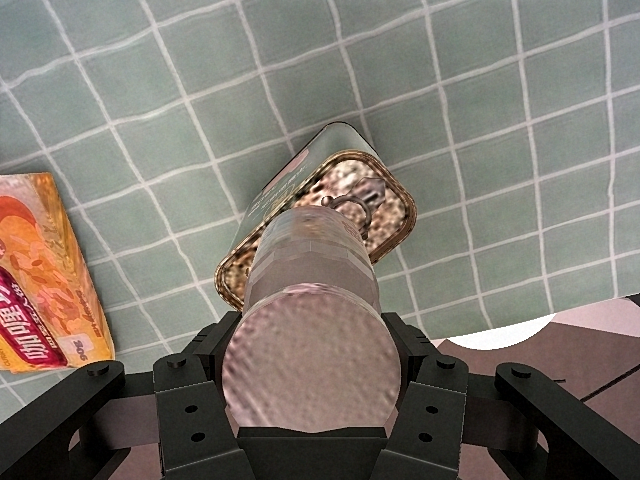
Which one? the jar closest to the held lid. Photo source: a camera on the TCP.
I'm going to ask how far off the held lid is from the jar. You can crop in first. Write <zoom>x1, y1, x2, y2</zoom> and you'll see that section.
<zoom>170, 140, 510, 480</zoom>
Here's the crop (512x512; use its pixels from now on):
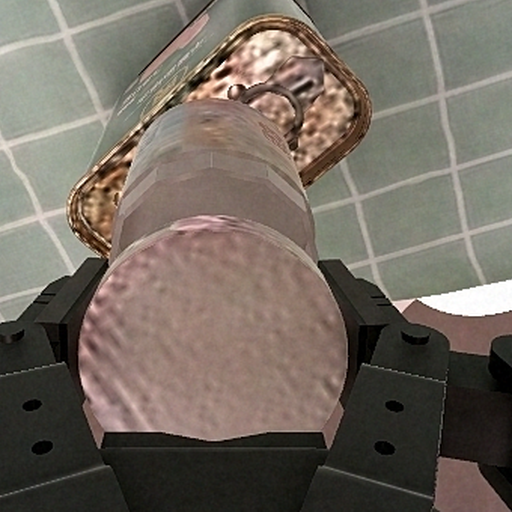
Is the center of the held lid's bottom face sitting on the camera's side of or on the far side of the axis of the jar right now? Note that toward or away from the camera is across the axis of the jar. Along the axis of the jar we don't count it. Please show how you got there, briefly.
Leading end at (213, 335), jar at (213, 261)
Gap along the axis ≈ 14.1 mm
Pushed straight on, it lands at (213, 294)
Its miss has a component of 33.3 px away from the camera
Scale that way ≈ 3.45 px/mm
Offset = 33.3 / 3.45 = 9.7 mm
Final answer: far side
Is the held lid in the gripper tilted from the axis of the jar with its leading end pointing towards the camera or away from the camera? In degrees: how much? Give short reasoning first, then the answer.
Leading end at (213, 335)
10 mm back along its center line: (213, 358)
If it were straight, that would be at (213, 370)
The difference has a component of 10.2 px towards the camera
At about 3.72 px/mm, that's 10.2 / 3.72 = 2.7 mm
Its tail end leans asin(2.7 / 10) = 16° that way, so its leading end points away from the camera
Final answer: 16° away
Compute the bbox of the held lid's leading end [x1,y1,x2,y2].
[88, 214, 338, 449]
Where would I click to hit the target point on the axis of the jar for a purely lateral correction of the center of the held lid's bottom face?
(214, 300)
